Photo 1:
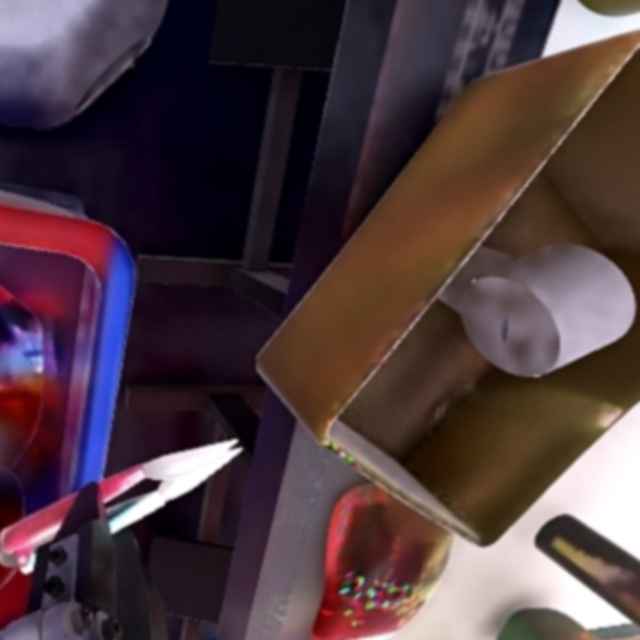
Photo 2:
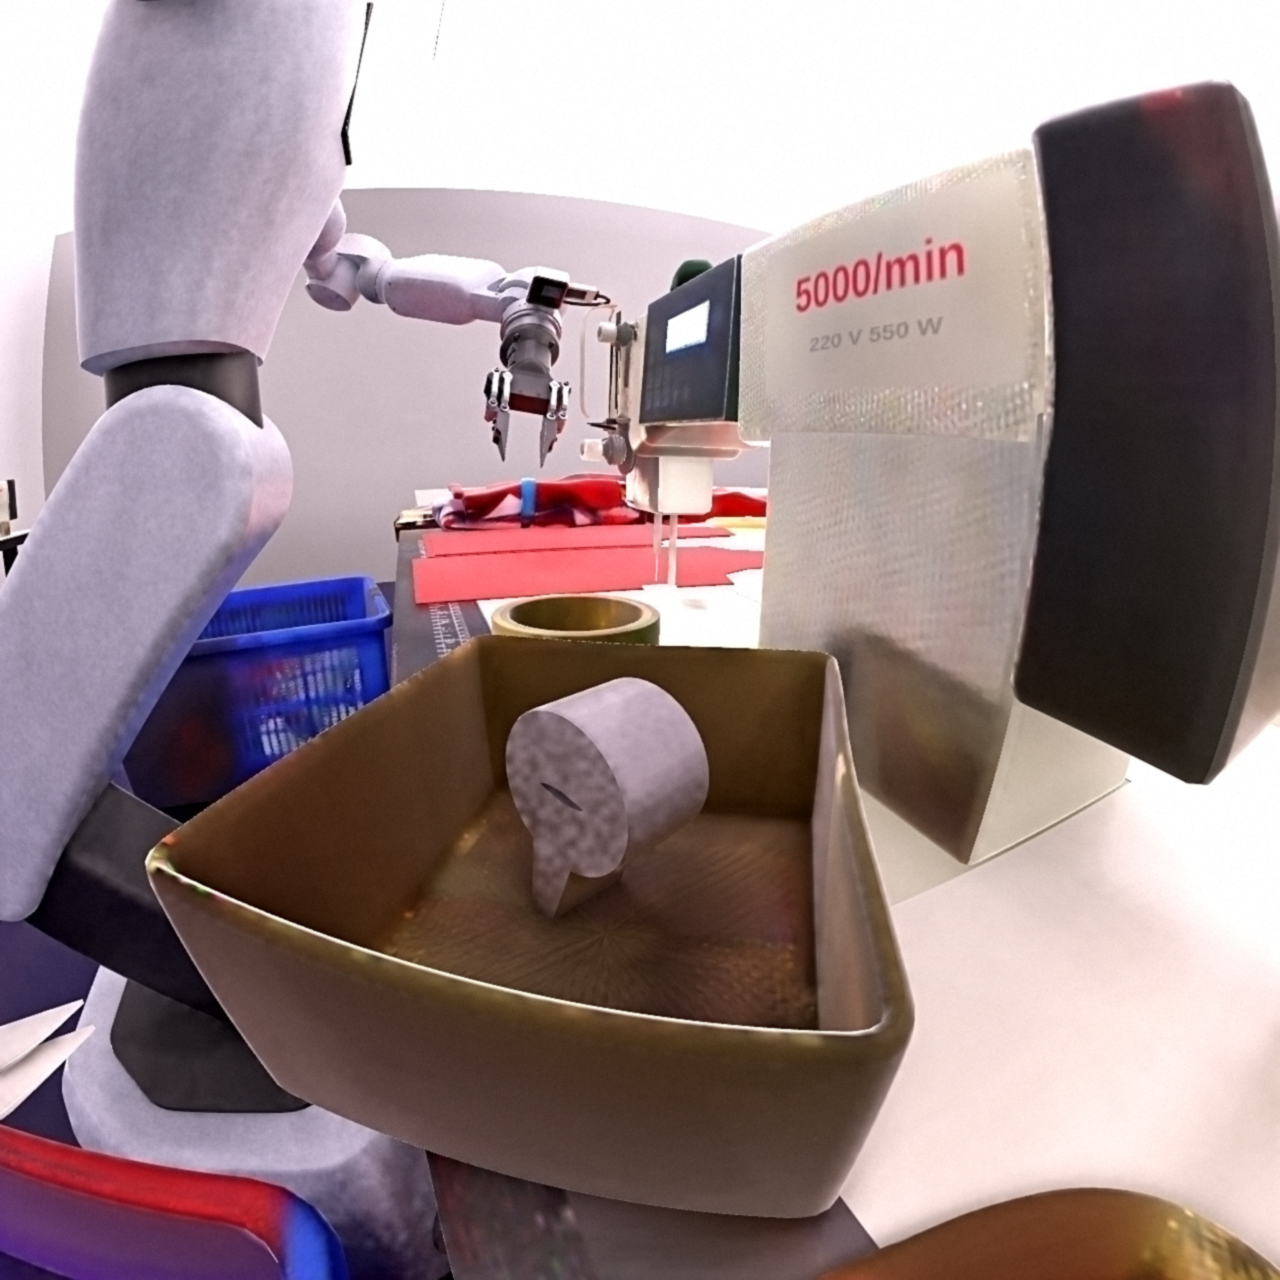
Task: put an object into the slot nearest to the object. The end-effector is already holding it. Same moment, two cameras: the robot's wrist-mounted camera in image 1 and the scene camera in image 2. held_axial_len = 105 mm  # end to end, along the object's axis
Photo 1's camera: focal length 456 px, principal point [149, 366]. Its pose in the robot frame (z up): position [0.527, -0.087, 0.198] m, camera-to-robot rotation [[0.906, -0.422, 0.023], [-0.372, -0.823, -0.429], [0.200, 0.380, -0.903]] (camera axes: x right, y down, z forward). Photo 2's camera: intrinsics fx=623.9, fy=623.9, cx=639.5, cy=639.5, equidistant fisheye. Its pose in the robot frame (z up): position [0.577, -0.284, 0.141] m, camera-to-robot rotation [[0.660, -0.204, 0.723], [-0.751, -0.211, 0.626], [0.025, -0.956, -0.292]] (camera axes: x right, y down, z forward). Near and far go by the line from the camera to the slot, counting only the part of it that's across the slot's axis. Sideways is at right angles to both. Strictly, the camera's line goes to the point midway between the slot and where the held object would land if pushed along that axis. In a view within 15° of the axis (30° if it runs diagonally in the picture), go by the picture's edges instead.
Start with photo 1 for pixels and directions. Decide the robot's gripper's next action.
Tilt the object's back end 10 deg to the near side, pivoting on its leading end. Move the object 2.6 mm toward the bottom of the picture and 2.5 mm to the near side. Then push it straight in.
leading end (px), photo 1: [239, 444]
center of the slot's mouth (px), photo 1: [505, 327]
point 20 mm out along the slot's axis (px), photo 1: [456, 350]
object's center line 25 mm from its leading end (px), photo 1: [179, 473]
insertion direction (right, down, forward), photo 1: [0.91, -0.42, 0.02]
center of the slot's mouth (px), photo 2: [561, 796]
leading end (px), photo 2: [88, 1013]
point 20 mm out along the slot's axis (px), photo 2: [487, 831]
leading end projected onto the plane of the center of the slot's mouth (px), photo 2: [560, 809]
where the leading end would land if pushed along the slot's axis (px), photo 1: [496, 323]
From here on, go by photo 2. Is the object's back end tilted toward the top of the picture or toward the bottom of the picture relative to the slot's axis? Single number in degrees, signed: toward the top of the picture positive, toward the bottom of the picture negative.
-10
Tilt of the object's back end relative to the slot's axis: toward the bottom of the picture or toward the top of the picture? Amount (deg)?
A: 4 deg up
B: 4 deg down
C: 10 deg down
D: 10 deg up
C
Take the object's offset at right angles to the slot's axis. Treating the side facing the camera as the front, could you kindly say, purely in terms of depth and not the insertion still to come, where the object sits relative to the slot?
Behind it
